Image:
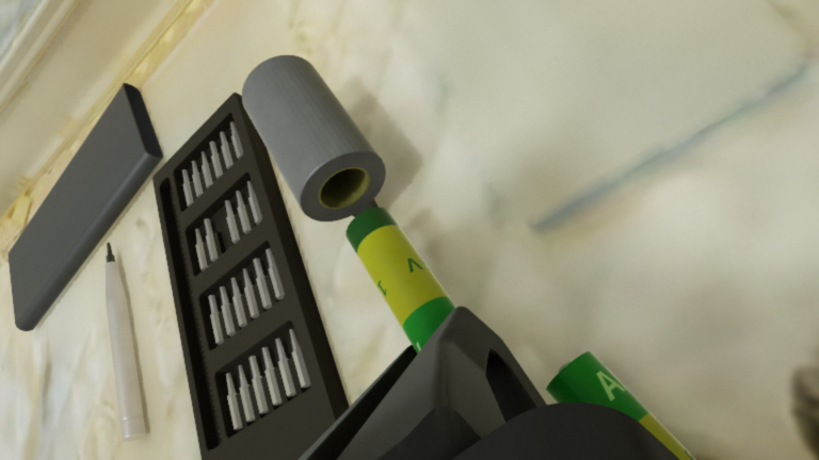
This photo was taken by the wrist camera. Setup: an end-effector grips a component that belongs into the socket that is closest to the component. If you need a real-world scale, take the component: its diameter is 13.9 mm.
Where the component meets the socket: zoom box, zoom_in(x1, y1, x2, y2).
zoom_in(240, 110, 520, 390)
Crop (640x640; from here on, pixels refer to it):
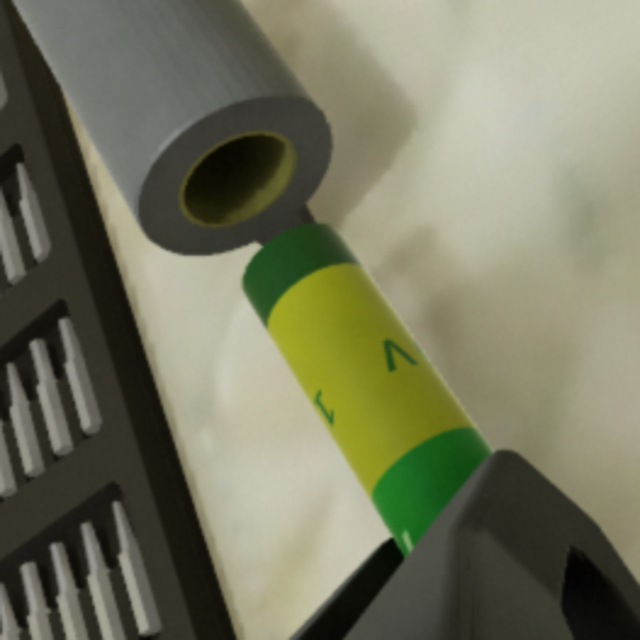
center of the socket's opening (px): (238, 180)
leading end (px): (292, 262)
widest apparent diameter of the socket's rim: 119 px
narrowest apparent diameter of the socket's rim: 75 px
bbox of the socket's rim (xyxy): [183, 134, 292, 224]
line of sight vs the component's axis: 56 deg
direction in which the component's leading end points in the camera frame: [-0.50, -0.70, 0.52]
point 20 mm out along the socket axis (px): (312, 294)
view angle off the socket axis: 52 deg

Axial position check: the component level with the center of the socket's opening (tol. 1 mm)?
no
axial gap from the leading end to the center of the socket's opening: 13 mm
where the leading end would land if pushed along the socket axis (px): (247, 194)

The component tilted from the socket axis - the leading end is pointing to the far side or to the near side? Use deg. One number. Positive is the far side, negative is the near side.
1

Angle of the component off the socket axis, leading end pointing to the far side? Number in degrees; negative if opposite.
1

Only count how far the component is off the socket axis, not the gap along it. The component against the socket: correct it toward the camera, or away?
toward the camera
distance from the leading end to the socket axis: 3 mm
